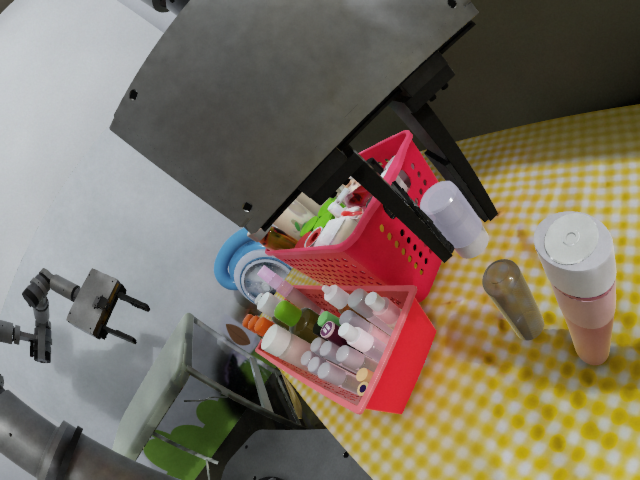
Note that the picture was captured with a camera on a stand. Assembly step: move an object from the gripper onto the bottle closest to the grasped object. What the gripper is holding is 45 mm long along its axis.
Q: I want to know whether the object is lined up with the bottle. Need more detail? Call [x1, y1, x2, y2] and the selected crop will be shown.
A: [410, 160, 550, 300]
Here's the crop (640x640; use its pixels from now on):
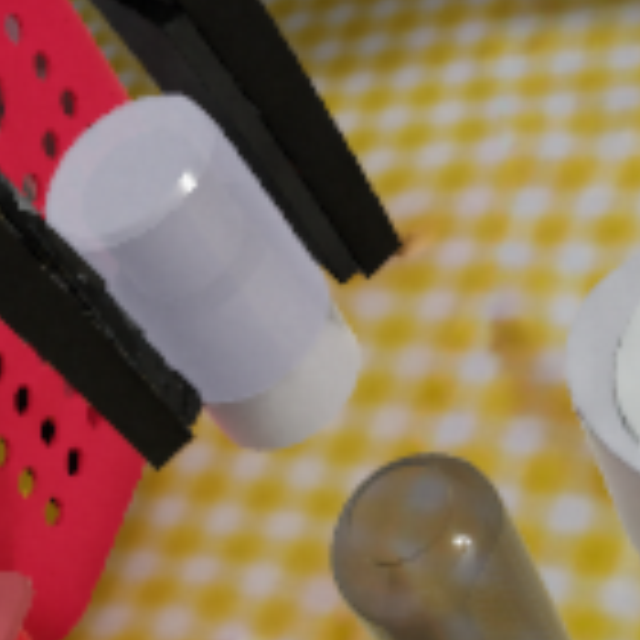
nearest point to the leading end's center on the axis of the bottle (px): [307, 376]
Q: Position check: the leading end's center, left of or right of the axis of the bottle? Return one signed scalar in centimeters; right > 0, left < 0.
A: -0.27
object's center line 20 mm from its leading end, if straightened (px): [217, 288]
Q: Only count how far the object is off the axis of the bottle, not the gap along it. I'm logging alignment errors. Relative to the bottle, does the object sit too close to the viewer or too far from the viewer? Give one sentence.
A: It sits too far from the viewer.
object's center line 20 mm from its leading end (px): [221, 290]
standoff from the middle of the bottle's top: 3.43 cm
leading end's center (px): [285, 379]
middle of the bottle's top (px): [397, 509]
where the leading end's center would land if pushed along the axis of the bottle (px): [377, 511]
